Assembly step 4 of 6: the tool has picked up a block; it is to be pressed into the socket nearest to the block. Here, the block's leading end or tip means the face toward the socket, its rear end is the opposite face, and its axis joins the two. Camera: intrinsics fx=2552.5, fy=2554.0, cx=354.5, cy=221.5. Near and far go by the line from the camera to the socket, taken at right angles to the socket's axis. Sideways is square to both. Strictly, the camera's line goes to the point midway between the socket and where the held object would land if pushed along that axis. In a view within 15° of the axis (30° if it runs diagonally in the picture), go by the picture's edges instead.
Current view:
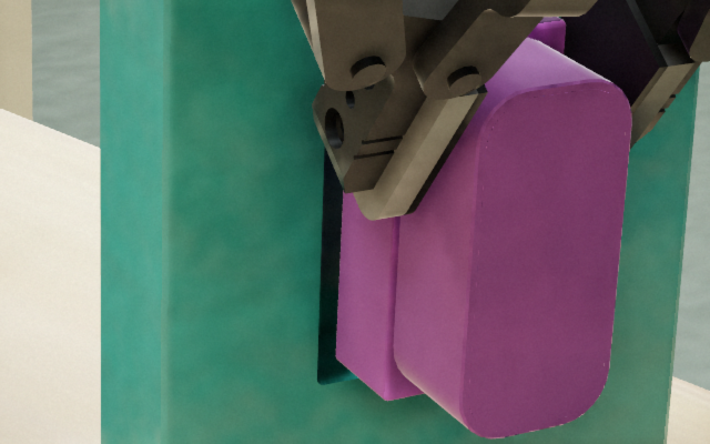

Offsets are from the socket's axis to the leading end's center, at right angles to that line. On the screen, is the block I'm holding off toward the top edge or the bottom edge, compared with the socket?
top
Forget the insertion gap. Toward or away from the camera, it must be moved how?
Away from the camera
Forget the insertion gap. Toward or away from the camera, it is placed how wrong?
Too much toward the camera
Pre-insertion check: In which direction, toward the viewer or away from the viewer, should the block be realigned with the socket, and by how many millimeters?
Away from the viewer, 2.0 mm
